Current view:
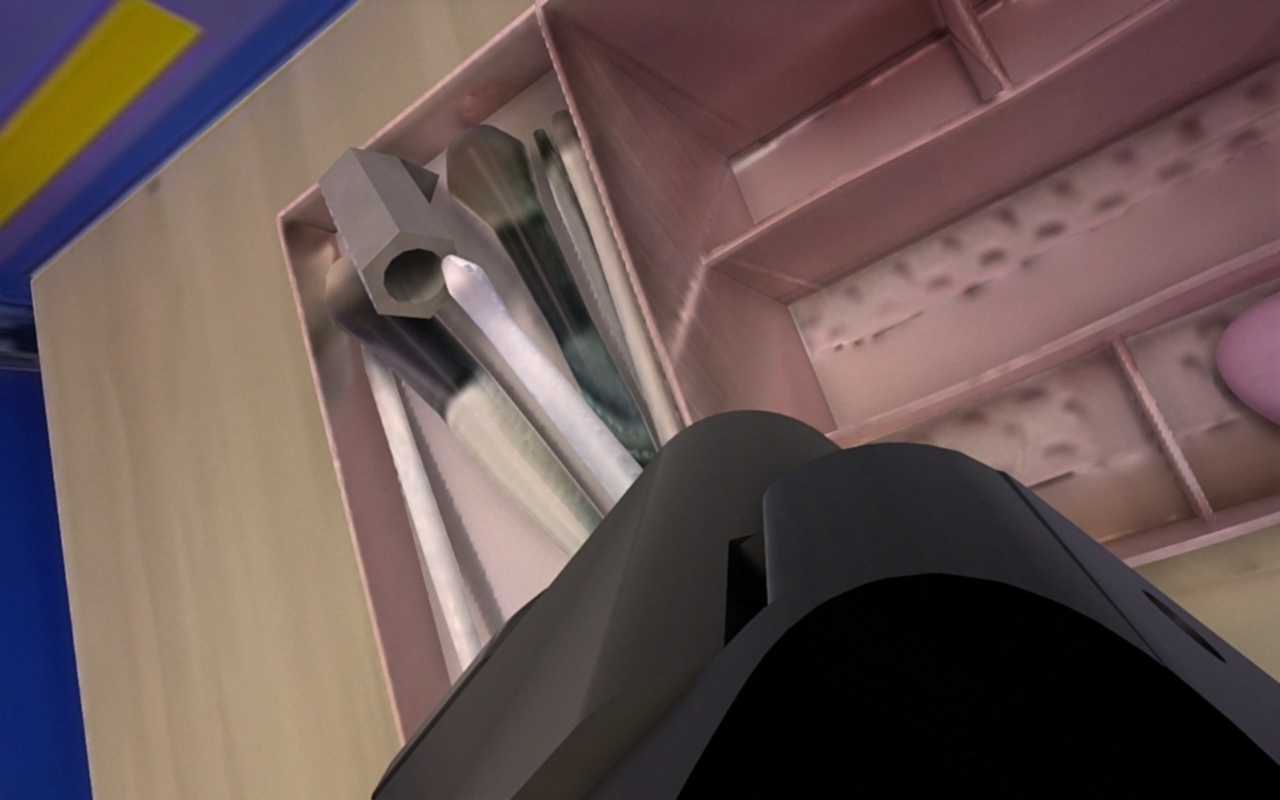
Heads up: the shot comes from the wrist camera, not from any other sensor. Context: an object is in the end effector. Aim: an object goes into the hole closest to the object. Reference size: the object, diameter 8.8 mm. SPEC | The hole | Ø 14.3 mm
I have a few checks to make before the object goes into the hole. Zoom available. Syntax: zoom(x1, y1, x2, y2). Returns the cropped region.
zoom(350, 150, 570, 370)
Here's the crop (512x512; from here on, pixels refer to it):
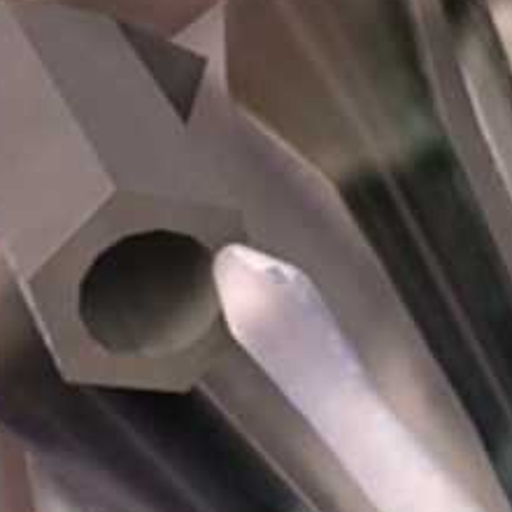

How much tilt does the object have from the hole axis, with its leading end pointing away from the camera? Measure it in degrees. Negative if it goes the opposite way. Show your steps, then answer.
If it were straight, the object would be seen about 33° from end-on
It's seen about 43° from end-on
Its rear end leans 43 - 33 = 10° away from the camera, so its leading end points toward the camera
Final answer: -10

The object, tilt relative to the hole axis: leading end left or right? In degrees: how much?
Left, 4°

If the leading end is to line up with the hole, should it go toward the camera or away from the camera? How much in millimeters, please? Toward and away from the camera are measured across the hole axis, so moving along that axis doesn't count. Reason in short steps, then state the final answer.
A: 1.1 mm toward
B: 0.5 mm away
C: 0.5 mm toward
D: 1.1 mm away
Leading end at (231, 261), hole at (152, 295)
Gap along the axis ≈ 3.2 mm
Pushed straight in, it lands at (221, 245)
Its miss has a component of 9.7 px toward the camera
Scale that way ≈ 8.98 px/mm
Offset = 9.7 / 8.98 = 1.1 mm
Final answer: D

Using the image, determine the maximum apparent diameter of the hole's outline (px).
149 px

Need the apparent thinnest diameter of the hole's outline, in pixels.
125 px

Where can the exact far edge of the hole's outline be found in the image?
(186, 348)

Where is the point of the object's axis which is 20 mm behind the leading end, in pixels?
(329, 383)

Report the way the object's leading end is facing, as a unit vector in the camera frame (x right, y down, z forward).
[-0.57, -0.64, 0.52]

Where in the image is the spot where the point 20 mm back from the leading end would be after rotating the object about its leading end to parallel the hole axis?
(301, 369)
